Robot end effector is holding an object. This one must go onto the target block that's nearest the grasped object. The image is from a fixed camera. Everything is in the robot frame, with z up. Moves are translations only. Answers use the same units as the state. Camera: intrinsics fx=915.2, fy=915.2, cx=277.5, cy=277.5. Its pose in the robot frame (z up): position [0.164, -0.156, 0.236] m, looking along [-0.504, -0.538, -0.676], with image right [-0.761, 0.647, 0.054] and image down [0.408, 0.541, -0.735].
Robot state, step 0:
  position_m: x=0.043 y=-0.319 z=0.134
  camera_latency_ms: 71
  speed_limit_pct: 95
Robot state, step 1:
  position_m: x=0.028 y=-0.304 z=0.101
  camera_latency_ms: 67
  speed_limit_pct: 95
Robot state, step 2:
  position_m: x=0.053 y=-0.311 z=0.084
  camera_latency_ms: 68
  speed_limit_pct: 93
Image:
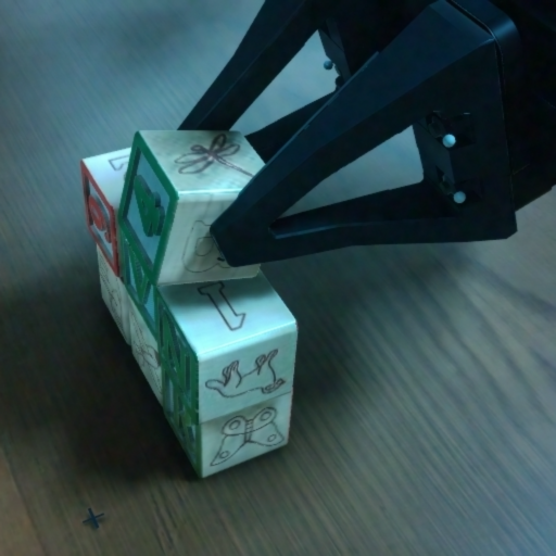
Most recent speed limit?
93%

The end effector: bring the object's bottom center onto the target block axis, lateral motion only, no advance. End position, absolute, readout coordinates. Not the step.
x=0.051 y=-0.296 z=0.084

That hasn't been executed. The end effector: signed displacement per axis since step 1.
x=0.025 y=-0.007 z=-0.017

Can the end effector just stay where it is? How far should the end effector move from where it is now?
x=0.000 y=0.000 z=0.000
